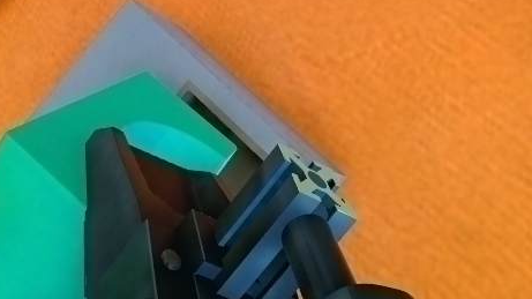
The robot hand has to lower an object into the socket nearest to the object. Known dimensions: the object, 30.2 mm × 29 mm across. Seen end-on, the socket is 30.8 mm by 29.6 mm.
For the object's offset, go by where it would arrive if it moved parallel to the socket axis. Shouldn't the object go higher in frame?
No

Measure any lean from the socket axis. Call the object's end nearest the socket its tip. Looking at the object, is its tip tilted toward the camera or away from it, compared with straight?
away

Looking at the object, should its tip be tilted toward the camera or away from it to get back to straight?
toward

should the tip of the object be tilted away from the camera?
no

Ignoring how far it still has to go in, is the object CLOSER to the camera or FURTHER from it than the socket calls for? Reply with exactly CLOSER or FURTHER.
FURTHER

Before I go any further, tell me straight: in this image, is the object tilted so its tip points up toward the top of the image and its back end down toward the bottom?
Yes

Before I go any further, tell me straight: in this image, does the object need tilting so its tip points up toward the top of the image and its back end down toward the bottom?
No
